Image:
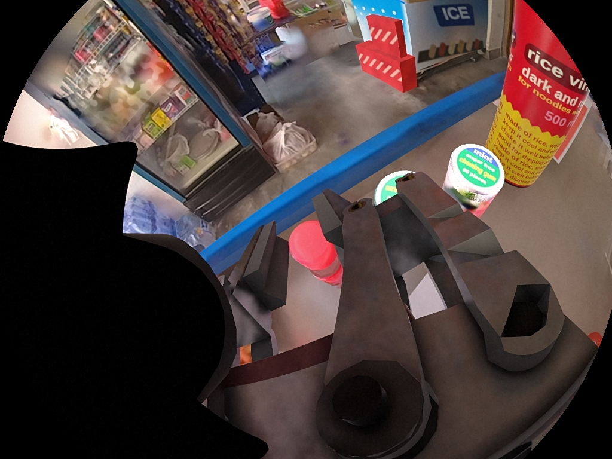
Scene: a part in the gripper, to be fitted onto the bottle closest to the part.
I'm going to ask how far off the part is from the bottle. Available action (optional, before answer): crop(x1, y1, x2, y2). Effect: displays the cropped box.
crop(270, 210, 370, 310)
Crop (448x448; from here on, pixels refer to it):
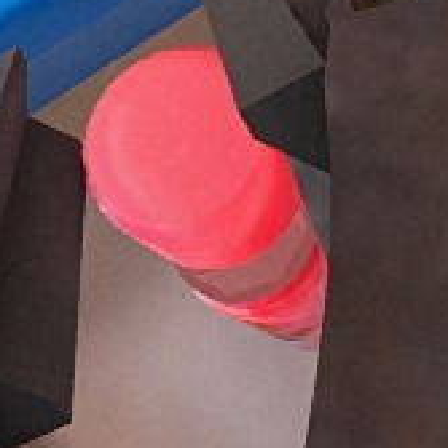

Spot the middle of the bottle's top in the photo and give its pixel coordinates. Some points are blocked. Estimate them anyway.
[206, 200]

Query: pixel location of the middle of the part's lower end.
[214, 176]

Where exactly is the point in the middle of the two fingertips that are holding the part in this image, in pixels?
[135, 56]

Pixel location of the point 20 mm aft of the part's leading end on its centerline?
[171, 133]

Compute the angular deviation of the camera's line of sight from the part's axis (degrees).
24°

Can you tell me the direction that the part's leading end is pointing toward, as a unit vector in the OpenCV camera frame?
[0.33, 0.37, 0.87]

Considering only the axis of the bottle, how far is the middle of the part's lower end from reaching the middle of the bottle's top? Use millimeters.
3 mm

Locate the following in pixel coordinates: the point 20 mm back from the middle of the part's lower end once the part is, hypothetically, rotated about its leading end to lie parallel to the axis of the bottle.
[166, 135]

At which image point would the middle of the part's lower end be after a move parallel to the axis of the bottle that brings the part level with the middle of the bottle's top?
[220, 182]

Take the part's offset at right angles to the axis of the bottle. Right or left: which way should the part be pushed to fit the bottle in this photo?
It should be pushed to the left.

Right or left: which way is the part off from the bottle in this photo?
It's off to the right.

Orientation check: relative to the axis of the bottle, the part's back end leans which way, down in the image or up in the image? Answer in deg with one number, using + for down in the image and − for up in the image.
-1

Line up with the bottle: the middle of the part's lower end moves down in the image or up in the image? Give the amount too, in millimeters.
down, 3 mm
